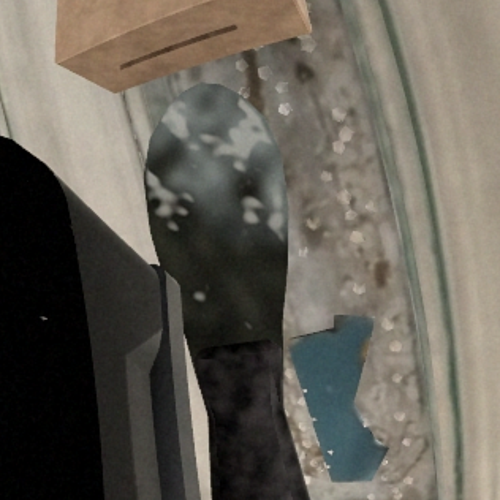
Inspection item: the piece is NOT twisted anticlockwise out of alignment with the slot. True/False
True

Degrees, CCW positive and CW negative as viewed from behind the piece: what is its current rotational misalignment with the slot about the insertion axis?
-15°

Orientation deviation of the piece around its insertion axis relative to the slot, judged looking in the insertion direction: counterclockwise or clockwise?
clockwise

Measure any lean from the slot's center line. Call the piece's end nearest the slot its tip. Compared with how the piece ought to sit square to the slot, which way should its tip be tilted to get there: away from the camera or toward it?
Toward it

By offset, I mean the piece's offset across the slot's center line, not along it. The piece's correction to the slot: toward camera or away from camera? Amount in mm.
Toward camera, 3 mm.

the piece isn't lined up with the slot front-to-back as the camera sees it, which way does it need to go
forward, toward the camera

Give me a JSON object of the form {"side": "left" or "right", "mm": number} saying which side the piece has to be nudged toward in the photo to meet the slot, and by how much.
{"side": "left", "mm": 8}
